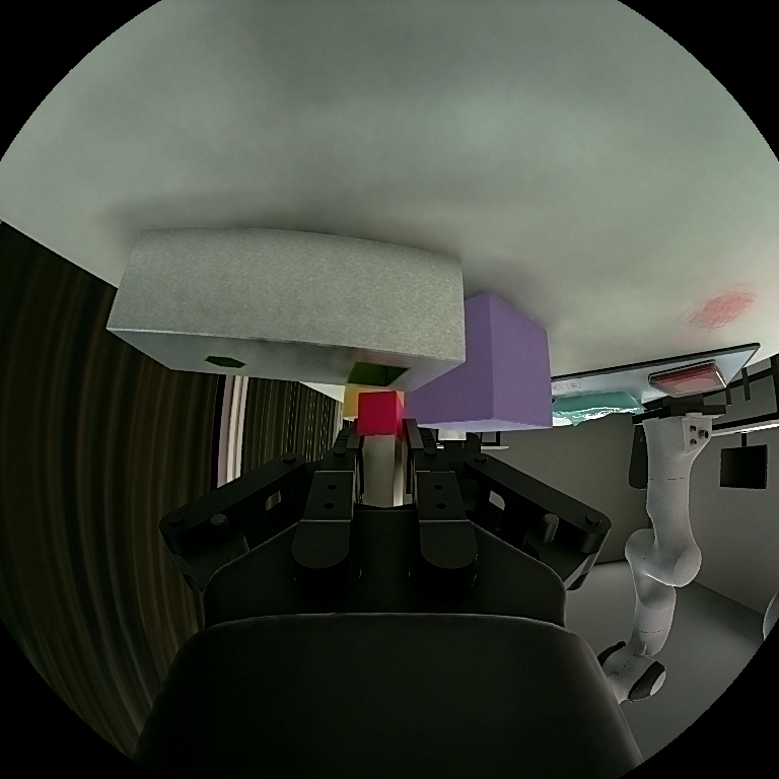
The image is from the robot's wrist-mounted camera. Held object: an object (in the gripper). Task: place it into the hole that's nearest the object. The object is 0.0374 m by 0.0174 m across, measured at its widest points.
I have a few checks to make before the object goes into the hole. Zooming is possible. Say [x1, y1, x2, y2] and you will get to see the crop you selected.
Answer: [280, 330, 530, 580]
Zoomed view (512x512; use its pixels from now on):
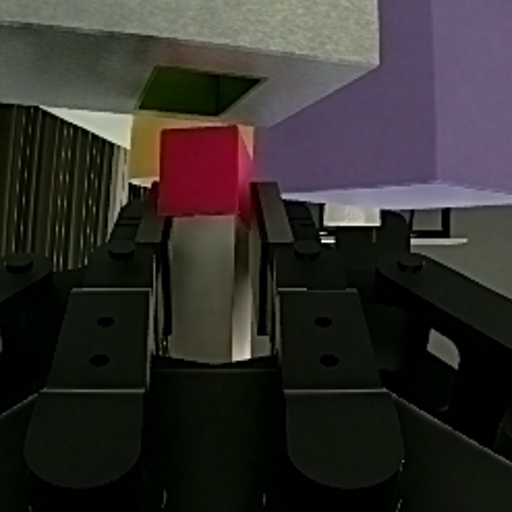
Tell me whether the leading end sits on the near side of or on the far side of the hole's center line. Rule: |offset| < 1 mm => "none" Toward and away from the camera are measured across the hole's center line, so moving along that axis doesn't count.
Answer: Far side
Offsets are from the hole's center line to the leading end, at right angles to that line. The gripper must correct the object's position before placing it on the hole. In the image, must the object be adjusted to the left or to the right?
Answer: To the left
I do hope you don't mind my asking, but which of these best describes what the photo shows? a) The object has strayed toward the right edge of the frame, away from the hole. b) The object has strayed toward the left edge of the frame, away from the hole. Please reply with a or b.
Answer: a
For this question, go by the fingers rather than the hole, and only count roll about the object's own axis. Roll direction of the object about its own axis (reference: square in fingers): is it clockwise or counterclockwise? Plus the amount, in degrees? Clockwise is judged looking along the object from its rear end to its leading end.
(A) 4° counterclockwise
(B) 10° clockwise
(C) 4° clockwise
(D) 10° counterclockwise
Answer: D
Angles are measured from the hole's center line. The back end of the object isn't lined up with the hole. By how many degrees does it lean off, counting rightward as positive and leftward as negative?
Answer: +3°
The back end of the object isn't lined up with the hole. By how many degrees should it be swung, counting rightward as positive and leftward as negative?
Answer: -3°
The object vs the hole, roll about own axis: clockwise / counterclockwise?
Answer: Counterclockwise
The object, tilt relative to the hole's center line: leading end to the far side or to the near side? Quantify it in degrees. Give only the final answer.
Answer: Far side, 9°
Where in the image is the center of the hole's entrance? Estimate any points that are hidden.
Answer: (192, 95)
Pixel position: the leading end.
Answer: (212, 151)
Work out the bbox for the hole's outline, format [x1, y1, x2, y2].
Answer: [137, 68, 262, 116]
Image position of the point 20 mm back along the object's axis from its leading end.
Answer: (213, 231)
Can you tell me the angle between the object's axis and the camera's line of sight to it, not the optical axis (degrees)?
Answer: 73°
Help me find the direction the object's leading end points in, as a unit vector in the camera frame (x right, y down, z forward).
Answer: [-0.01, -0.94, 0.33]
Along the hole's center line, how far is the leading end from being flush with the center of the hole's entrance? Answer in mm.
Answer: 11.0 mm
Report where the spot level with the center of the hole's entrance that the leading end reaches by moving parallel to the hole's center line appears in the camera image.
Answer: (215, 107)
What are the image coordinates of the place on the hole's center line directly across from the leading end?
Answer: (189, 142)
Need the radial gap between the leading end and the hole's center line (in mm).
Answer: 12.2 mm
